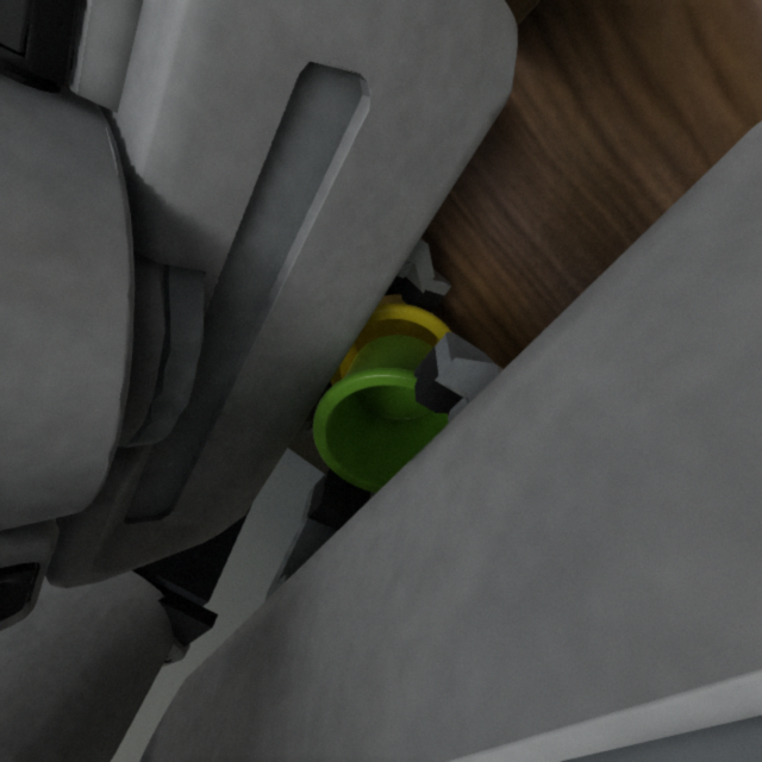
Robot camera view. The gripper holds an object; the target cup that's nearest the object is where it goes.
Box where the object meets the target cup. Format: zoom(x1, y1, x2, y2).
zoom(310, 300, 540, 530)
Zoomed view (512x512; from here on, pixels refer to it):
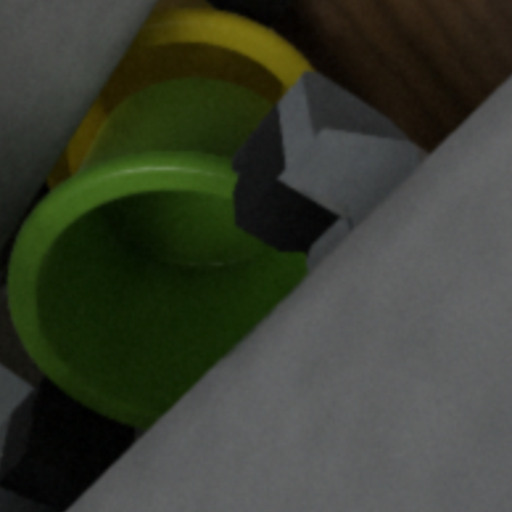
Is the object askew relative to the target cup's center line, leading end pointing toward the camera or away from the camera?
Toward
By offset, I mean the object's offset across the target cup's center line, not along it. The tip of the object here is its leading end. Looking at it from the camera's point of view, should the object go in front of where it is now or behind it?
front
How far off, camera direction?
1.1 mm too far from the camera.
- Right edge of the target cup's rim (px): [310, 162]
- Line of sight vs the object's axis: 32°
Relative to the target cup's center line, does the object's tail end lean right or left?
Left
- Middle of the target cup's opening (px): [187, 158]
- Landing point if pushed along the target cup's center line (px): [198, 164]
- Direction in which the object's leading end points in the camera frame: [0.11, -0.52, 0.84]
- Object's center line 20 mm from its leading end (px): [189, 243]
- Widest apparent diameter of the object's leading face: 221 px
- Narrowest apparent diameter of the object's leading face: 189 px
